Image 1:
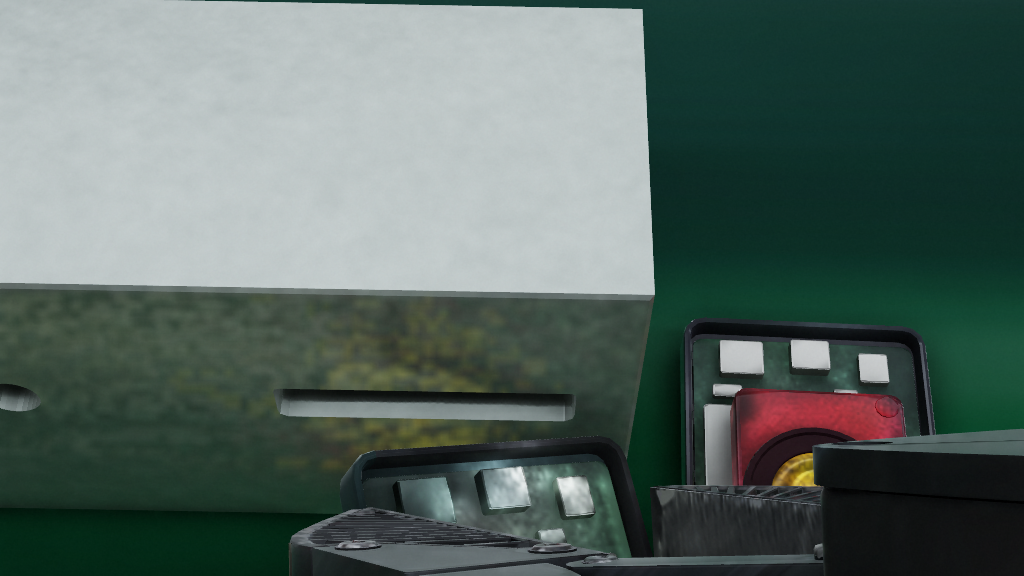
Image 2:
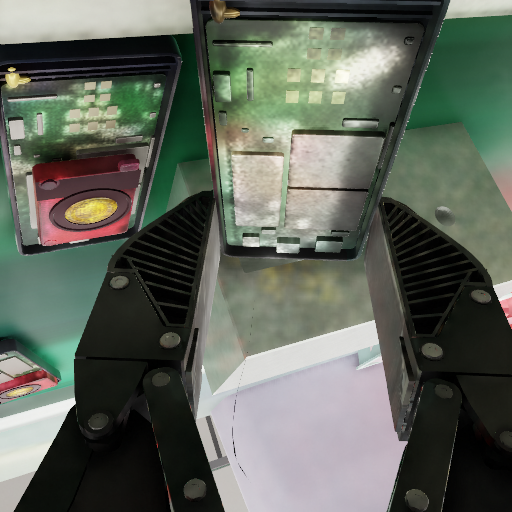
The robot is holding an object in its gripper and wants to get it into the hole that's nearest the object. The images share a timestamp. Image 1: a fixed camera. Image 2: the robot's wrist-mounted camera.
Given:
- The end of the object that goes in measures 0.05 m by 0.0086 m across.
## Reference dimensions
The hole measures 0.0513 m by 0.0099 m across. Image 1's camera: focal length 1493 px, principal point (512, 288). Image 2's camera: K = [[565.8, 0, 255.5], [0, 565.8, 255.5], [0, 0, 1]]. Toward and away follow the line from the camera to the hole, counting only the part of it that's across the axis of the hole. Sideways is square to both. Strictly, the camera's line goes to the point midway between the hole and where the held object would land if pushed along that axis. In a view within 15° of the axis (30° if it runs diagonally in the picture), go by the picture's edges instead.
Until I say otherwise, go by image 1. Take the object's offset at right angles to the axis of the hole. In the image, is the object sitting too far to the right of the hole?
Yes

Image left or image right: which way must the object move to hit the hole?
Image left

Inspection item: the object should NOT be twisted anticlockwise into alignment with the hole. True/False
False

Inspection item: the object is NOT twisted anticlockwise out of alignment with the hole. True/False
True

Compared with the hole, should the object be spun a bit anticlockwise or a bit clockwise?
anticlockwise

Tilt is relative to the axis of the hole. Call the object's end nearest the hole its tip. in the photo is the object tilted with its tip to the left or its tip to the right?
left

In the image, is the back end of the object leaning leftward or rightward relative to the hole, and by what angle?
Rightward, 14.4°

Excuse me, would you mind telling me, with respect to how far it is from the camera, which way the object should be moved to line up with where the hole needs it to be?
Farther from the camera

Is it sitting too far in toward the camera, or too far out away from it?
Too far in toward the camera

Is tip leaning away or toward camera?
toward

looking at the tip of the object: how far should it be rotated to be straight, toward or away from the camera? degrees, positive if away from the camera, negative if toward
+6.1°
